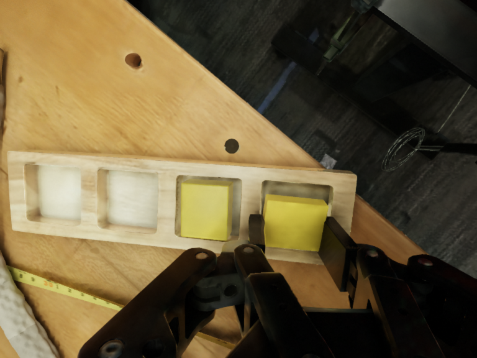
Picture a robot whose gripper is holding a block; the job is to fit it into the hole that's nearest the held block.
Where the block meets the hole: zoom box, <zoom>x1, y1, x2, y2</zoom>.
<zoom>220, 160, 360, 300</zoom>
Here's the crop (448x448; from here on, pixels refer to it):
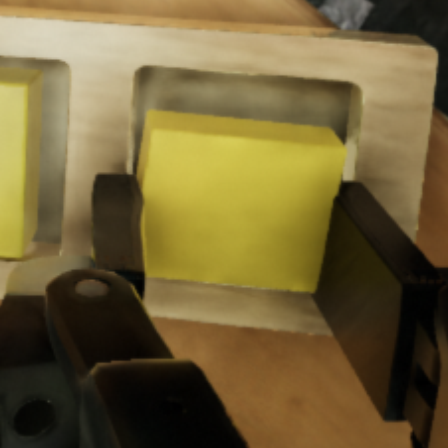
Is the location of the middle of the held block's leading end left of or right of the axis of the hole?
Left
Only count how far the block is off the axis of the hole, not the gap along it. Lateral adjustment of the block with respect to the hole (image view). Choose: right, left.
Right
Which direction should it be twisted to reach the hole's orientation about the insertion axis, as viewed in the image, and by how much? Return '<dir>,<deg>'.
counterclockwise,3
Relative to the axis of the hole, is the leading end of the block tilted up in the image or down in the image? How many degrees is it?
8 deg up
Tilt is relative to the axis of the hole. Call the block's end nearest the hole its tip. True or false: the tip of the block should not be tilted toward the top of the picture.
True
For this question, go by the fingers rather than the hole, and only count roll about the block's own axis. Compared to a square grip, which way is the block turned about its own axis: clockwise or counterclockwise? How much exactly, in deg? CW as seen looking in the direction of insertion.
4 deg clockwise
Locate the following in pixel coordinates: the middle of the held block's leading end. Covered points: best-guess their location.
[225, 188]
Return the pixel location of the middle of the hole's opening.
[237, 180]
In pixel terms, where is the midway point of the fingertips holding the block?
[222, 220]
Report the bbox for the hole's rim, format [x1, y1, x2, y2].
[119, 64, 364, 296]
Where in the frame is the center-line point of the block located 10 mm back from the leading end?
[235, 212]
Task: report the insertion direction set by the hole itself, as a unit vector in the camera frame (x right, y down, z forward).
[0.15, -0.13, 0.98]
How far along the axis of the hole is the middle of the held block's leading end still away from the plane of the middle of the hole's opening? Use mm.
Unclear when looking along the axis: probably 0 to 7 mm. A side view would settle it.
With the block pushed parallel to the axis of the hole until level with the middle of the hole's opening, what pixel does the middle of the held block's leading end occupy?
[225, 182]
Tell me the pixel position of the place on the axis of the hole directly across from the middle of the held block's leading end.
[238, 185]
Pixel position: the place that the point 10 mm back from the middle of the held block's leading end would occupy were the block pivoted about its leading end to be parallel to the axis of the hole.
[227, 204]
